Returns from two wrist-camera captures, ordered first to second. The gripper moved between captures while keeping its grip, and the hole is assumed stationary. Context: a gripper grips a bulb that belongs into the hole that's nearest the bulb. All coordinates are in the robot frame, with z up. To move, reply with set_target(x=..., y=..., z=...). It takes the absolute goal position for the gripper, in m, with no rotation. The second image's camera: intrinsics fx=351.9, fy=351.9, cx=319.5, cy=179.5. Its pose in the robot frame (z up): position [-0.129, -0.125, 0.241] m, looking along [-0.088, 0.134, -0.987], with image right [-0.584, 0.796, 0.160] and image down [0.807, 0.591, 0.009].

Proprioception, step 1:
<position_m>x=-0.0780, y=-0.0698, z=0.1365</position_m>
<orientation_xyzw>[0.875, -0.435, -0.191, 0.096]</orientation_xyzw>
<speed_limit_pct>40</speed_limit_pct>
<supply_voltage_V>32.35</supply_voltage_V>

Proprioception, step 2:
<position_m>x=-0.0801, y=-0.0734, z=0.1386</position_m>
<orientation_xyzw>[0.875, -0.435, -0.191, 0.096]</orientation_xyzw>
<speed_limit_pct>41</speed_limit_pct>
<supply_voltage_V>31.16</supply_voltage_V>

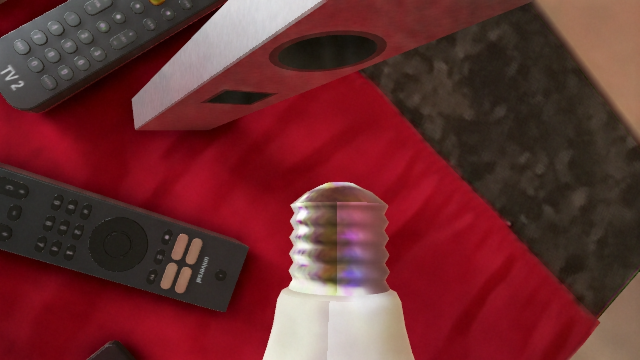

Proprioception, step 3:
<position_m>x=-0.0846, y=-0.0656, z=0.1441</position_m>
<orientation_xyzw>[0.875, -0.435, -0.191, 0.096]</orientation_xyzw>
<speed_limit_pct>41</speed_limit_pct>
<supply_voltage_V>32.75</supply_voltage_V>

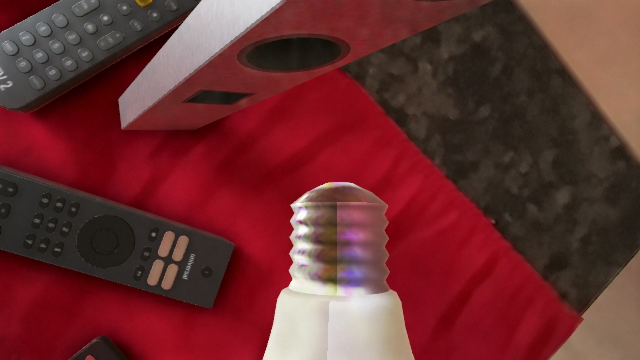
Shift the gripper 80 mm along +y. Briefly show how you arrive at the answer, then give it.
Now at x=-0.0846, y=-0.0656, z=0.1441
Move by x=0.0000, y=0.0800, z=0.0000
x: -0.0846 + 0.0000 = -0.0846
y: -0.0656 + 0.0800 = 0.0144
z: 0.1441 + 0.0000 = 0.1441
Answer: set_target(x=-0.0846, y=0.0144, z=0.1441)
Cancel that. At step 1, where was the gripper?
x=-0.0780, y=-0.0698, z=0.1365
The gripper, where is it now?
x=-0.0846, y=-0.0656, z=0.1441
